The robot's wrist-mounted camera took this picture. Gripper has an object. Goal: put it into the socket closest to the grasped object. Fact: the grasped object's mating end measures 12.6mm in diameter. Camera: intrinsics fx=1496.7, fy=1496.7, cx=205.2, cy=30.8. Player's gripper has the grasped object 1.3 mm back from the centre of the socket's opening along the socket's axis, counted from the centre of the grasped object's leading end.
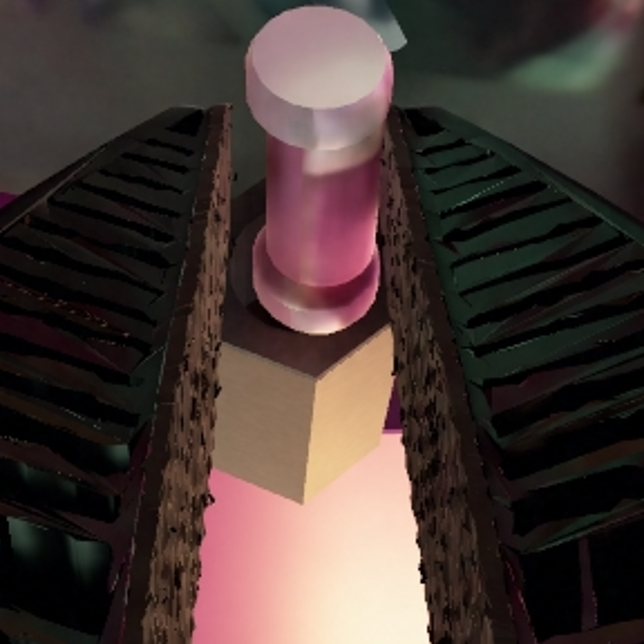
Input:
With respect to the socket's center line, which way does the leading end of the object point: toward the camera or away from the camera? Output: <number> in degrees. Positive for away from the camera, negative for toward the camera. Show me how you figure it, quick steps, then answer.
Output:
If it were straight, the object would be seen about 25° from end-on
It's seen about 31° from end-on
Its back end leans 31 - 25 = 6° away from the camera, so its leading end points toward the camera
Answer: -6

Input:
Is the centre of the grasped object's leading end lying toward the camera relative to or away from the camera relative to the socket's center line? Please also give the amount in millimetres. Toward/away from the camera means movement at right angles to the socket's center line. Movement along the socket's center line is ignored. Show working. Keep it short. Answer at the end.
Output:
Leading end at (314, 283), socket at (297, 267)
Gap along the axis ≈ 1.3 mm
Pushed straight in, it lands at (314, 289)
Its miss has a component of 19.5 px toward the camera
Scale that way ≈ 8.99 px/mm
Offset = 19.5 / 8.99 = 2.2 mm
Answer: toward, 2.2 mm
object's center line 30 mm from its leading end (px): (333, 100)
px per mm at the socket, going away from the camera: 8.9
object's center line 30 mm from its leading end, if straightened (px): (328, 133)
